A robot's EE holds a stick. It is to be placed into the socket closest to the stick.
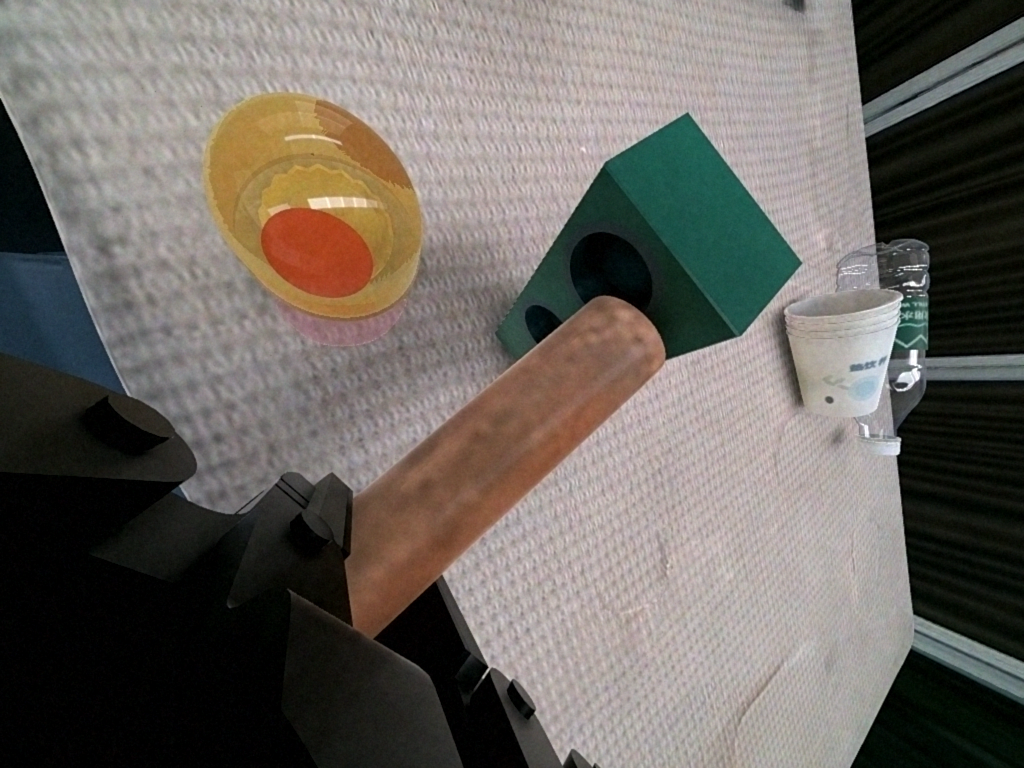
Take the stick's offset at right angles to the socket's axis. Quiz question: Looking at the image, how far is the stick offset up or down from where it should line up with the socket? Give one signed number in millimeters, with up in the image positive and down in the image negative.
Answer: -15 mm
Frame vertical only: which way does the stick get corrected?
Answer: Toward the top
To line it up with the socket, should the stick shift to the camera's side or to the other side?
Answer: the other side
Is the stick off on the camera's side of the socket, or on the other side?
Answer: the camera's side
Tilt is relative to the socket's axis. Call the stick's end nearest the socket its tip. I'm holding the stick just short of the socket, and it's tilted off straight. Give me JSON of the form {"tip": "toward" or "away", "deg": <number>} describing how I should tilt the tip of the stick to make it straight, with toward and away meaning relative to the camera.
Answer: {"tip": "away", "deg": 9}
